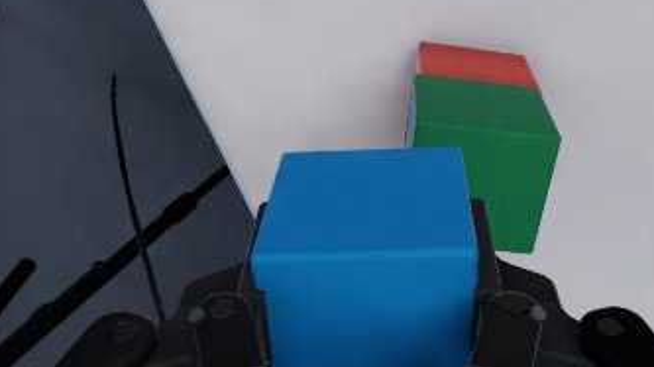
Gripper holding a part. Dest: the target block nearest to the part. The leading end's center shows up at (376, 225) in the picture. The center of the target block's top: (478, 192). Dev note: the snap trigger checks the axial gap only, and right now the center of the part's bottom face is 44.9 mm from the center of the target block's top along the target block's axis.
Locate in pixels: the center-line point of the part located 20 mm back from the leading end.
(374, 266)
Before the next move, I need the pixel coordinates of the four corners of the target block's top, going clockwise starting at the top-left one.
(417, 121), (563, 137), (533, 256), (400, 243)
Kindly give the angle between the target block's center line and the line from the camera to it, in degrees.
29
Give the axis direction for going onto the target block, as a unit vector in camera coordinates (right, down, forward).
[0.00, -0.50, 0.87]
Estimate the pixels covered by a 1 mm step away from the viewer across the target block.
2.5
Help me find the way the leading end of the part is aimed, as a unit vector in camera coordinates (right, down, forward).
[0.00, -0.53, 0.85]
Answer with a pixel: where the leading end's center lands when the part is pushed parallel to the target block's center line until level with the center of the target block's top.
(379, 157)
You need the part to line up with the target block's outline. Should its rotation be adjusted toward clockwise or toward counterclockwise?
It should be adjusted toward clockwise.
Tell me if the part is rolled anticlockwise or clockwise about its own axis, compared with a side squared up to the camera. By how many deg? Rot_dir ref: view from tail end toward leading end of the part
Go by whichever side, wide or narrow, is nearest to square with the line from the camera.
6° anticlockwise
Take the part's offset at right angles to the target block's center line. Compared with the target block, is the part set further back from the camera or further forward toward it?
Further forward
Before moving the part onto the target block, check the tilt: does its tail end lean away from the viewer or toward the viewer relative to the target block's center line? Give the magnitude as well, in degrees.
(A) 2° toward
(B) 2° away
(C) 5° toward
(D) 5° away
B
